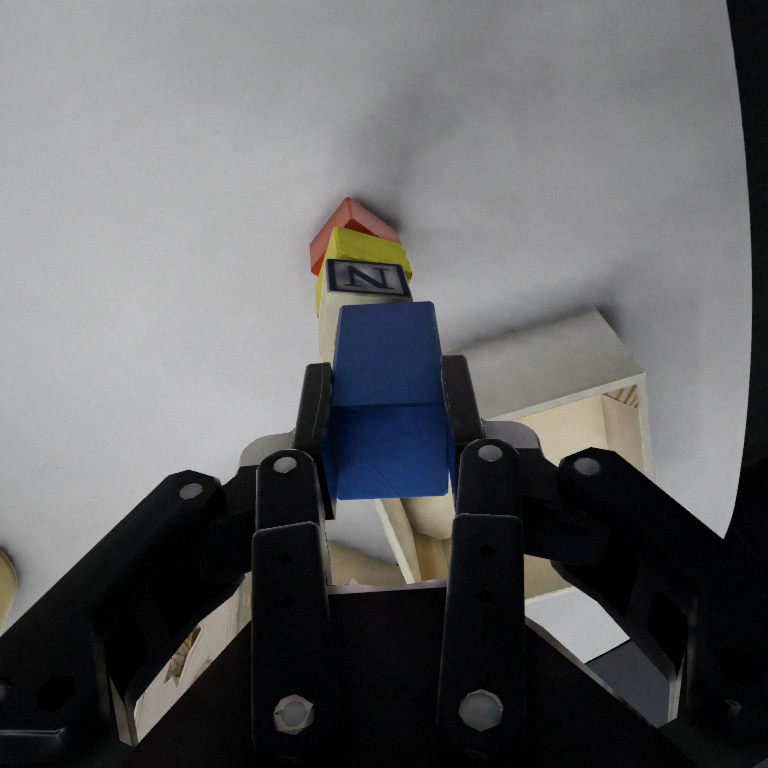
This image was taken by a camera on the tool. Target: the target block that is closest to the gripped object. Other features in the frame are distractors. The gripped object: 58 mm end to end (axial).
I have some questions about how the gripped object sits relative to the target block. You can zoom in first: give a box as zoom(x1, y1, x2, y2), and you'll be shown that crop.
zoom(230, 180, 590, 540)
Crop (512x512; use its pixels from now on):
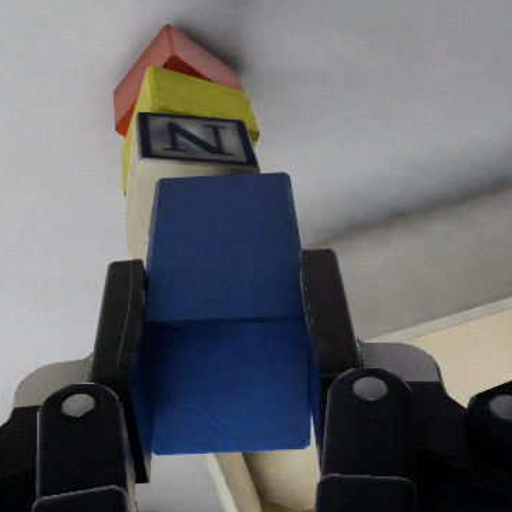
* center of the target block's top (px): (193, 217)
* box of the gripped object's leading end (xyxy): [153, 170, 291, 291]
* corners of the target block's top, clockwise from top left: (139, 157), (262, 167), (243, 272), (127, 264)
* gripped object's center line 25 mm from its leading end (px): (225, 291)
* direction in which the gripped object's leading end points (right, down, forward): [0.00, -0.52, 0.85]
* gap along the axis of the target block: 22.1 mm
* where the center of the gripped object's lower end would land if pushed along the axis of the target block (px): (214, 187)
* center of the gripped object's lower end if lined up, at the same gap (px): (201, 264)

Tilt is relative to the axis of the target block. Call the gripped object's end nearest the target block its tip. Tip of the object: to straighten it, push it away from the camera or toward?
Toward

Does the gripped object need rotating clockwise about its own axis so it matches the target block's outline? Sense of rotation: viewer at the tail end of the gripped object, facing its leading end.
yes

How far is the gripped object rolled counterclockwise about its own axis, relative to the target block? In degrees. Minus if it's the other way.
11.1

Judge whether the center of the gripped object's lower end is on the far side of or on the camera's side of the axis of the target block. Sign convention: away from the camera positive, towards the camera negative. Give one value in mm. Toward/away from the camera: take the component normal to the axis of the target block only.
-7.0

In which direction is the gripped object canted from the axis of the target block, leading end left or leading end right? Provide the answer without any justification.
right
